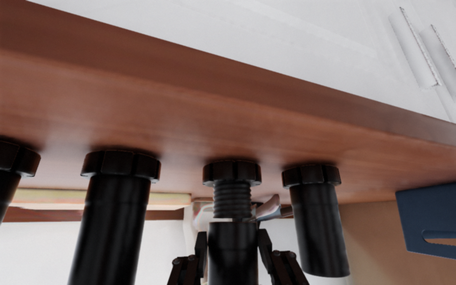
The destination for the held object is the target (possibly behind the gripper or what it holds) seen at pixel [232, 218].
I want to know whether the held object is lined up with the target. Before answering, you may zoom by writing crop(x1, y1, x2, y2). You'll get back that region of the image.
crop(190, 185, 290, 285)
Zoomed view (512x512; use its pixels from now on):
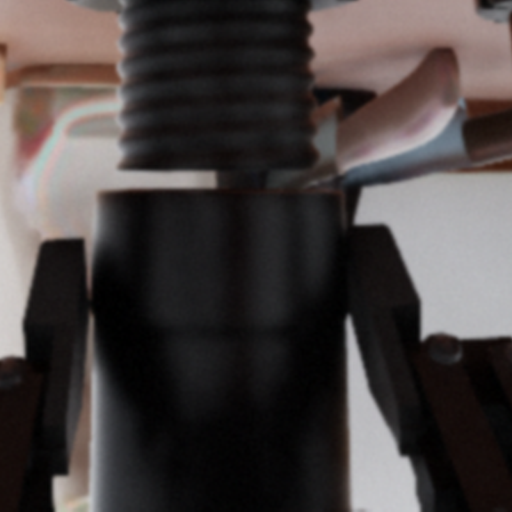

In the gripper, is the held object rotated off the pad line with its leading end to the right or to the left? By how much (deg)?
Right, 1.7°
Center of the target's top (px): [215, 171]
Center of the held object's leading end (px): [219, 189]
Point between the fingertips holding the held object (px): [218, 281]
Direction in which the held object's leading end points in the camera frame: [0.00, -0.93, 0.37]
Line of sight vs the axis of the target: 89.9°
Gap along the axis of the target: 3.0 mm
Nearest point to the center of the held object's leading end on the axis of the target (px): [216, 190]
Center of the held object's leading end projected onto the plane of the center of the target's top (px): [218, 171]
